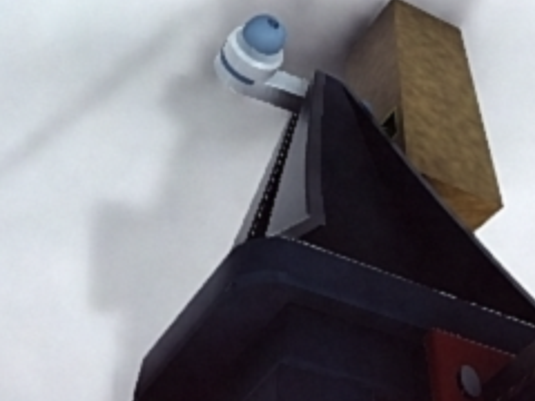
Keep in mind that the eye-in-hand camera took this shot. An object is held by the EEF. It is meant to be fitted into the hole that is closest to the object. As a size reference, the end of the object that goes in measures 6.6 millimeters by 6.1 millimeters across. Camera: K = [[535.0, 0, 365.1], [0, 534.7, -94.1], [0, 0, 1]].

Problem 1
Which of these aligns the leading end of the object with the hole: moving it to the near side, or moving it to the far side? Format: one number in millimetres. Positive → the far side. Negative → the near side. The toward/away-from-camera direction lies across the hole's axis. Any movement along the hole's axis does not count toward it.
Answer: -2
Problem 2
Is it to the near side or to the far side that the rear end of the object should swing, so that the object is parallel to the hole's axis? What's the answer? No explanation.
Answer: Far side
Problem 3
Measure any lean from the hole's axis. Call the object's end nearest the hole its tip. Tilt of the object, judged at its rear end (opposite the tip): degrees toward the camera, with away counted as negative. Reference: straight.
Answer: 3°
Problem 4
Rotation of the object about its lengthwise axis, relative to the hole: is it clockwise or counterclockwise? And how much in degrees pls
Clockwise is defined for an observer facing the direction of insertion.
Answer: Can't tell exactly from this view: probably between 21° clockwise and 17° counterclockwise. I'd look again from closer, or from another side.
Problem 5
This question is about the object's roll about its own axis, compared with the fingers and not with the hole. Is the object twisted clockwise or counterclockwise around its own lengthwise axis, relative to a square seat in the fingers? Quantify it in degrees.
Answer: Unclear from this view: somewhere between 10° clockwise and 28° counterclockwise. I'd look again from closer, or from another side.
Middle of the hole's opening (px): (388, 129)
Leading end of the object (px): (366, 120)
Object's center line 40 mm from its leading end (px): (224, 63)
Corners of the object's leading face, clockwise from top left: (371, 104), (373, 123), (360, 138), (359, 118)
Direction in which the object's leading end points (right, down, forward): [0.84, 0.46, 0.30]
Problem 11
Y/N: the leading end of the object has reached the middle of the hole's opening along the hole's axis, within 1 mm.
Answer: No
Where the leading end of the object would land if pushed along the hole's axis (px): (385, 128)
